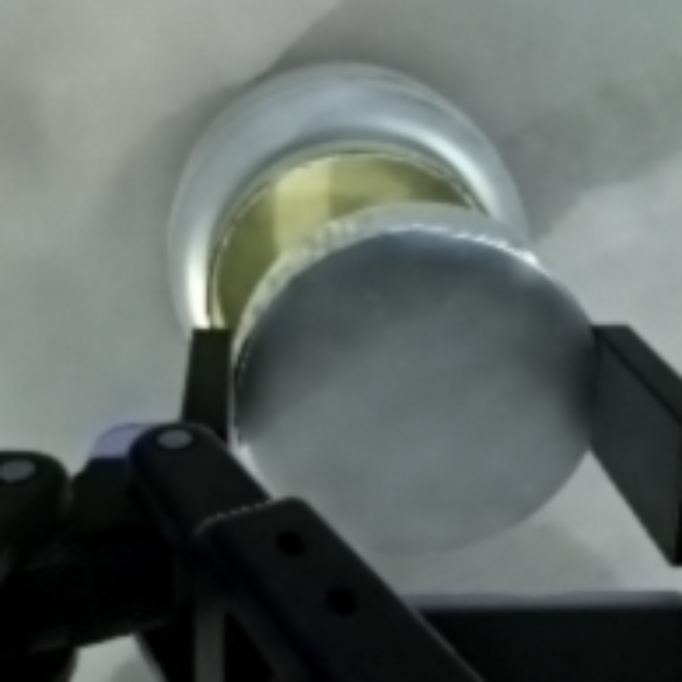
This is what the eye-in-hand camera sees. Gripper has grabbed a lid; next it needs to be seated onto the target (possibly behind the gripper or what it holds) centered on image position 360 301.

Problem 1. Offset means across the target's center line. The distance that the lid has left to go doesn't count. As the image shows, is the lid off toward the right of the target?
Yes

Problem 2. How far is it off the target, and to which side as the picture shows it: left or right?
4.8 mm to the right

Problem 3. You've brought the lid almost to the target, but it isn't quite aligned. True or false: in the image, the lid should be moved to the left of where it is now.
True

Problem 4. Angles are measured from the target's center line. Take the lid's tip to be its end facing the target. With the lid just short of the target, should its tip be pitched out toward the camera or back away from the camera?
Back away from the camera

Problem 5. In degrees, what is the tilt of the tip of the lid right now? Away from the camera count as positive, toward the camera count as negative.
-5.3°

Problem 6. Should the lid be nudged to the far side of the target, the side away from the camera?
No

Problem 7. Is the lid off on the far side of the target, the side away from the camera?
Yes

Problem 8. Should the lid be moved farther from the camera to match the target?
No
